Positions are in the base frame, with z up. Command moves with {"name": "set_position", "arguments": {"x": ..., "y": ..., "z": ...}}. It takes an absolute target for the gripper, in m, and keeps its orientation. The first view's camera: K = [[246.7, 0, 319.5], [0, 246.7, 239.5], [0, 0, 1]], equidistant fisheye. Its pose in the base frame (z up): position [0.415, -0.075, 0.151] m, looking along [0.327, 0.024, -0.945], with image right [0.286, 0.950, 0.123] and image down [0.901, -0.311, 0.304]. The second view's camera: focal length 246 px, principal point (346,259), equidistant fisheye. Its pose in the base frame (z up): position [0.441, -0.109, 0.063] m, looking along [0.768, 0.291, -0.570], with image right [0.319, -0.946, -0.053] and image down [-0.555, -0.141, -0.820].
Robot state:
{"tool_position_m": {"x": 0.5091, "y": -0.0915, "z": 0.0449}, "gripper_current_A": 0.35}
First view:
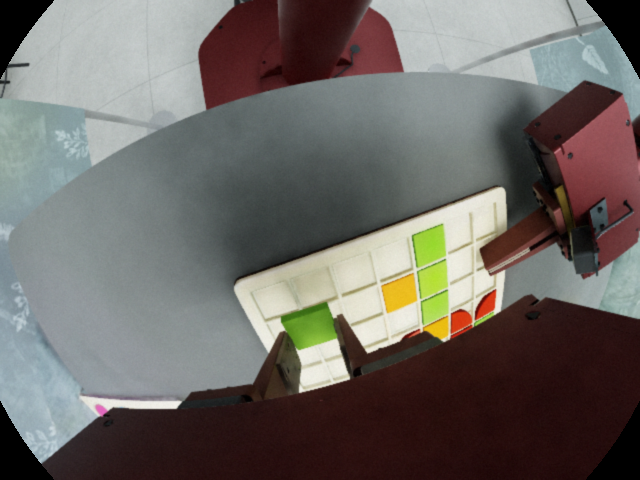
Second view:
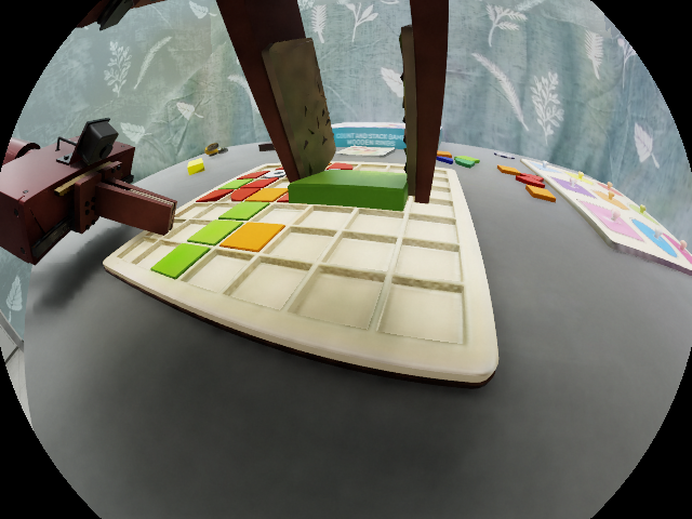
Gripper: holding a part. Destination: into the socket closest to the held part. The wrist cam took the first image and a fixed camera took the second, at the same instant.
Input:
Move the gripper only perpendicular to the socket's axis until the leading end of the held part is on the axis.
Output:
{"name": "set_position", "arguments": {"x": 0.5074, "y": -0.0846, "z": 0.0449}}
